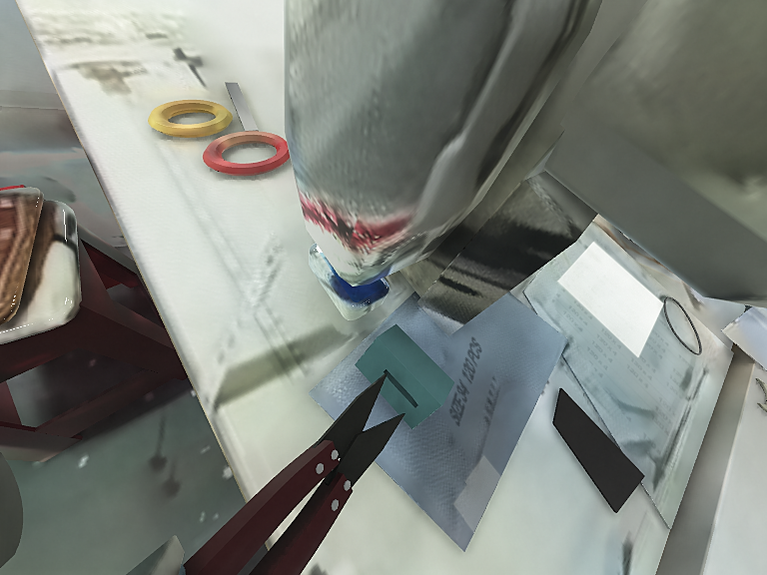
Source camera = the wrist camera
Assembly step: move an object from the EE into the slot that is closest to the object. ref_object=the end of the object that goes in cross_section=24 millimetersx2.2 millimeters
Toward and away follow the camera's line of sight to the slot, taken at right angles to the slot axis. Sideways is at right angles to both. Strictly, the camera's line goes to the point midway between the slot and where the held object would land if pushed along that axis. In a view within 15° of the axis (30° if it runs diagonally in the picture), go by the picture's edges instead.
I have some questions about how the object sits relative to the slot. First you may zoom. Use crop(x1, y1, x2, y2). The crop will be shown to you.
crop(170, 255, 490, 575)
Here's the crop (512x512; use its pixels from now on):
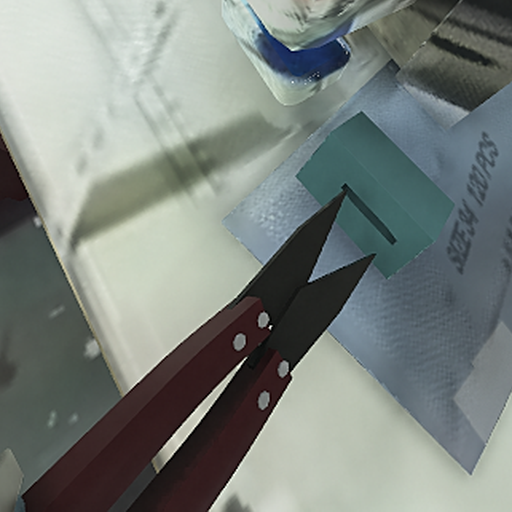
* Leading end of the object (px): [360, 221]
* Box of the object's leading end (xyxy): [343, 189, 376, 254]
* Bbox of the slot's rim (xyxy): [340, 183, 397, 245]
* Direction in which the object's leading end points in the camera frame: [0.54, -0.27, 0.80]
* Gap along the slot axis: 12.9 mm
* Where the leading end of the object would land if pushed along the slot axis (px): [377, 201]
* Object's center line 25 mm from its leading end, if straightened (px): [315, 273]
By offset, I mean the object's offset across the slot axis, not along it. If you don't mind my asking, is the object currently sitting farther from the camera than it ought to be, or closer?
closer
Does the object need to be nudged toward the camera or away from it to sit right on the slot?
Away from it
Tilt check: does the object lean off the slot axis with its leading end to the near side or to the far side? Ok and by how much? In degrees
Near side, 5 degrees
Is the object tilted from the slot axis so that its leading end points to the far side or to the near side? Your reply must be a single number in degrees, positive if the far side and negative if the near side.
-5
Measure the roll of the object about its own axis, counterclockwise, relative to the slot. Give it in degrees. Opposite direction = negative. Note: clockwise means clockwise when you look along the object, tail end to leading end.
-27
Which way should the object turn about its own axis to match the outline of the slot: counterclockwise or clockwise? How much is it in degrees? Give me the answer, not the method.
Counterclockwise, 27 degrees
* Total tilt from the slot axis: 5 degrees
